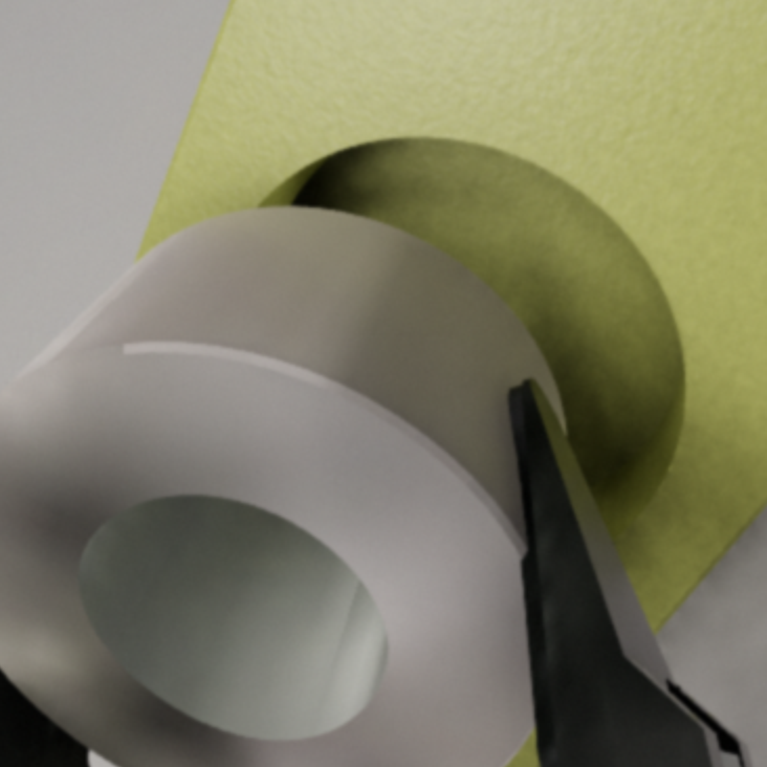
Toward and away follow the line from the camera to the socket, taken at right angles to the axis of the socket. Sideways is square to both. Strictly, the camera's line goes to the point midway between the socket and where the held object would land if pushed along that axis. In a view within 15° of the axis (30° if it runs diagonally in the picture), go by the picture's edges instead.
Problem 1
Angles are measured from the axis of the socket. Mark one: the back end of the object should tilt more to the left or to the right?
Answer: left
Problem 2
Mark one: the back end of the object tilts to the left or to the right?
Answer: right
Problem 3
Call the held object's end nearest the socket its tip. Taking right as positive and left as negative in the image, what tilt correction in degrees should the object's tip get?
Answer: 8°
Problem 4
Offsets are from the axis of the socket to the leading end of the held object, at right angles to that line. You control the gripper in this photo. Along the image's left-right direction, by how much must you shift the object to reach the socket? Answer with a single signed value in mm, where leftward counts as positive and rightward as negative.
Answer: -8 mm
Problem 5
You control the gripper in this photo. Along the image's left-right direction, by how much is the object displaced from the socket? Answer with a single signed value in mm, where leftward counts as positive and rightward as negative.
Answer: +8 mm
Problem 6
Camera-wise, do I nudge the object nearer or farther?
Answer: nearer
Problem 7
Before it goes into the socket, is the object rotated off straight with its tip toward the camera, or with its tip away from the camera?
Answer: It's rotated with its tip toward the camera.
